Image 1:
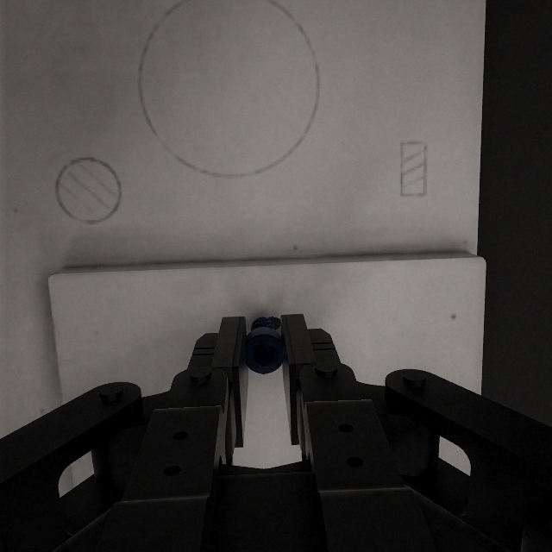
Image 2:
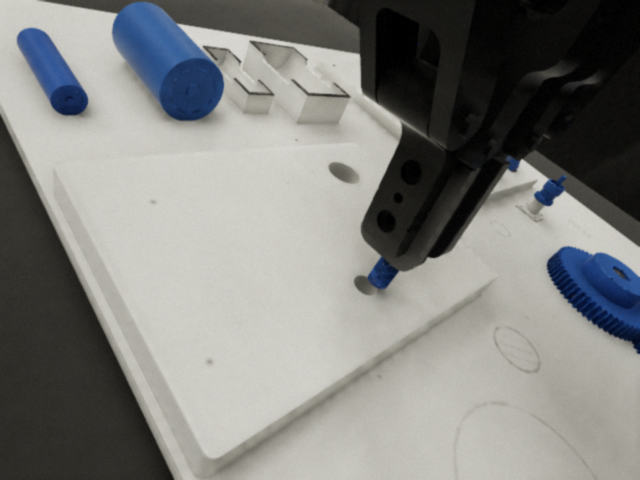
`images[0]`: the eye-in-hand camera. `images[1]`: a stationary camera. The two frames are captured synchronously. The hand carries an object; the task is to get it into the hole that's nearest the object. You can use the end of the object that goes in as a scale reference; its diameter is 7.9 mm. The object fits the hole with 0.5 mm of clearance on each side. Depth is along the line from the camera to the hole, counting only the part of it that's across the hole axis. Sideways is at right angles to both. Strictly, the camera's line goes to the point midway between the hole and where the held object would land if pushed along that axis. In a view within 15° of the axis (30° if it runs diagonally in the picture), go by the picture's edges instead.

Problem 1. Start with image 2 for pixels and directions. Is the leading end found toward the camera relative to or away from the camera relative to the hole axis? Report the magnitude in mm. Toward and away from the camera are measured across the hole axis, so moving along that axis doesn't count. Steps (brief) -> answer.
Image 2: leading end at [377, 281], hole at [365, 285]
Image 1: leading end at [262, 327], hole at [272, 329]
Let g be the gap along the axis, d the offset away from image 2's camera, and s the offset to the right in image 2
s ≈ 2.6 mm
In image 2 it looks 3.7 mm out along the axis: 0.77 g + 0.64 d - 0.01 s = 3.7
In image 1 it looks -3.3 mm across the axis (right is positive): -0.96 d - 0.3 s = -3.3
Solving: g = 2.7 mm, d = 2.6 mm
Final answer: away, 2.6 mm
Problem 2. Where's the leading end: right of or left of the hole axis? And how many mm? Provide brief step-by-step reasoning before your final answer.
Leading end at [377, 281], hole at [365, 285]
Gap along the axis ≈ 2.6 mm
Pushed straight in, it lands at [374, 285]
Its miss has a component of 7.2 px right
Scale that way ≈ 2.8 px/mm
Offset = 7.2 / 2.8 = 2.6 mm
Final answer: right, 2.6 mm
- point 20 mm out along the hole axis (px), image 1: [273, 347]
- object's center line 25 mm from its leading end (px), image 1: [263, 351]
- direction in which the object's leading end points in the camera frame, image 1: [-0.04, -0.18, 0.98]
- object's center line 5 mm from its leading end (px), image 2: [384, 272]
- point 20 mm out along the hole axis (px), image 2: [392, 247]
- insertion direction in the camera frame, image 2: [-0.38, 0.70, 0.61]
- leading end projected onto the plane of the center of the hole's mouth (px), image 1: [262, 325]
